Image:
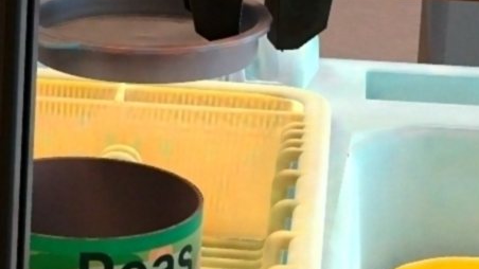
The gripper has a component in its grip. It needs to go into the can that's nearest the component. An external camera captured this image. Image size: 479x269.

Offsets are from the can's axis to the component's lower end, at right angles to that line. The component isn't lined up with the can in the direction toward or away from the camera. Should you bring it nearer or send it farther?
Farther
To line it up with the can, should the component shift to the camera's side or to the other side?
the other side
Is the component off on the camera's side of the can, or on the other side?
the camera's side
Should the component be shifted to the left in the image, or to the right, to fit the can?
It should be shifted to the left.
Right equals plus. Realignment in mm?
-14.7 mm
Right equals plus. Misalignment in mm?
14.7 mm
